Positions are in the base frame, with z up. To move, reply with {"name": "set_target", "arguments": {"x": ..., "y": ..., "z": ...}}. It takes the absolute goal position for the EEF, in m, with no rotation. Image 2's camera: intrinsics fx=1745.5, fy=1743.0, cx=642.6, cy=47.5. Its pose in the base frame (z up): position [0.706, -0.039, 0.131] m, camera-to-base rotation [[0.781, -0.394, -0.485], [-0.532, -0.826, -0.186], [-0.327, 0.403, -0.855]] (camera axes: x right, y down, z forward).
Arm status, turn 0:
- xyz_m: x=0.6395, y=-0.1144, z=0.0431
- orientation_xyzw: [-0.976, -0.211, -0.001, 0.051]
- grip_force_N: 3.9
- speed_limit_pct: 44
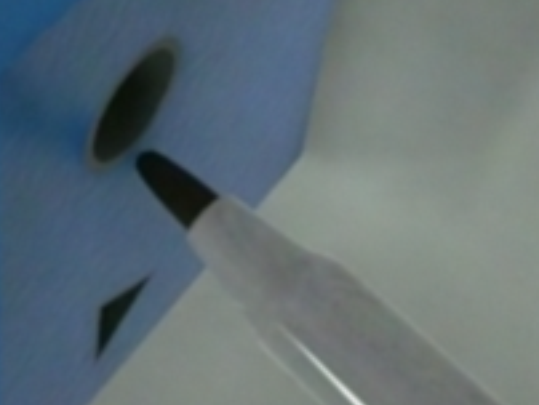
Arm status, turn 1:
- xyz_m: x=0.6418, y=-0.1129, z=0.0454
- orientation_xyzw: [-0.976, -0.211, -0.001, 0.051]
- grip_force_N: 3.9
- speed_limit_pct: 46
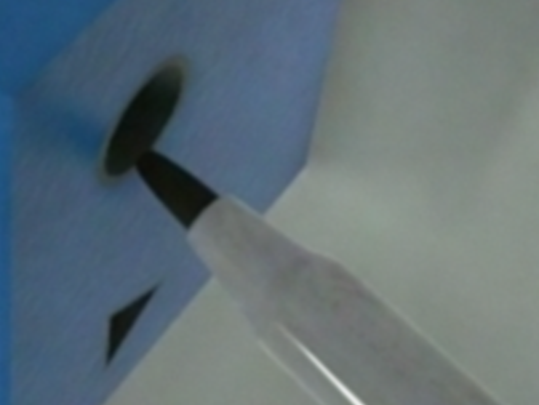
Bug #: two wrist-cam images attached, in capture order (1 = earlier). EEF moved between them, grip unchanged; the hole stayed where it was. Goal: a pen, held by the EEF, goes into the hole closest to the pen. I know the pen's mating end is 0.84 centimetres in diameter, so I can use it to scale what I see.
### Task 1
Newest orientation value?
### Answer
[-0.976, -0.211, -0.001, 0.051]

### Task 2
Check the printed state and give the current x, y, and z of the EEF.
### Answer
x=0.6418, y=-0.1129, z=0.0454

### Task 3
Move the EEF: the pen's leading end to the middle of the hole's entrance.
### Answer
{"name": "set_target", "arguments": {"x": 0.6446, "y": -0.1109, "z": 0.0459}}
